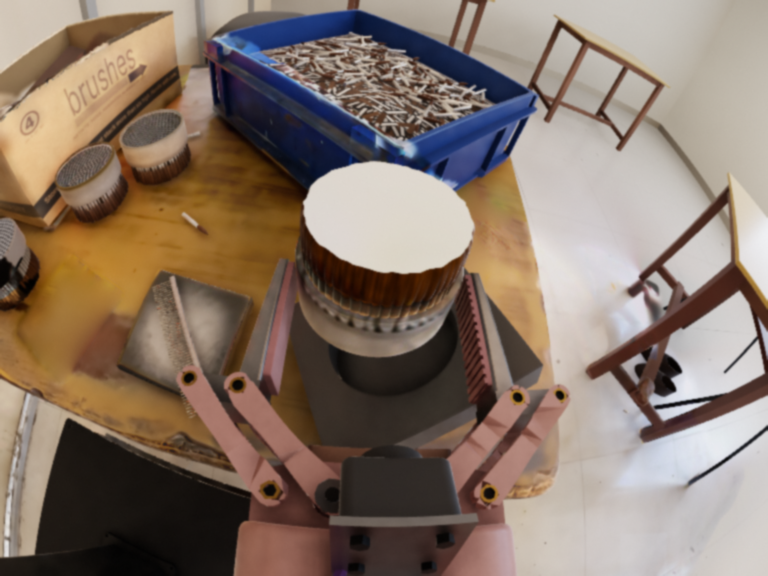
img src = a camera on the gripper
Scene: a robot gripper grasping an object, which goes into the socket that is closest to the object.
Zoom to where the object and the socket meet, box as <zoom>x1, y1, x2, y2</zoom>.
<zoom>270, 210, 550, 490</zoom>
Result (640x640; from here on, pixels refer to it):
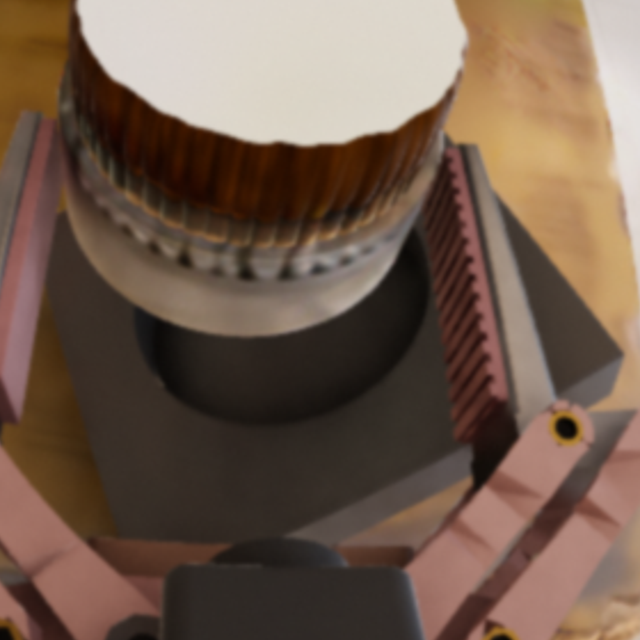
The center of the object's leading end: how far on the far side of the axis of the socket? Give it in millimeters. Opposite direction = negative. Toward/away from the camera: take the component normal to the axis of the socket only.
0
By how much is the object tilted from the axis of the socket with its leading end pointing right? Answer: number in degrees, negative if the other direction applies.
-18.2
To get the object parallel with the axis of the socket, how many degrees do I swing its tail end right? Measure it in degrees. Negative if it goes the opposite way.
-18.2
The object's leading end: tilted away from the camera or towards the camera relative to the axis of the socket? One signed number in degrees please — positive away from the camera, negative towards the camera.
9.4
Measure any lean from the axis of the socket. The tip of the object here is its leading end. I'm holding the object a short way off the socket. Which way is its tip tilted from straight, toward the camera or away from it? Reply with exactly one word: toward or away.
away
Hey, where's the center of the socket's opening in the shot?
(277, 286)
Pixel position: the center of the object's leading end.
(238, 182)
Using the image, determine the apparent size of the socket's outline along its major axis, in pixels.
302
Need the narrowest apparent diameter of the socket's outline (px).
244
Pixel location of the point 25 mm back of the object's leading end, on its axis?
(251, 111)
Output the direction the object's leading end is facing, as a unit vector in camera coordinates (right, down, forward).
[-0.13, 0.61, 0.78]
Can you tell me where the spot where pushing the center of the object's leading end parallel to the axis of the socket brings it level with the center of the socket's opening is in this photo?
(276, 287)
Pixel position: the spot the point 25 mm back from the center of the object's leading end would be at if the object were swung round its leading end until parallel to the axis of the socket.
(211, 107)
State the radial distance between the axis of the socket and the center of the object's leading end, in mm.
1
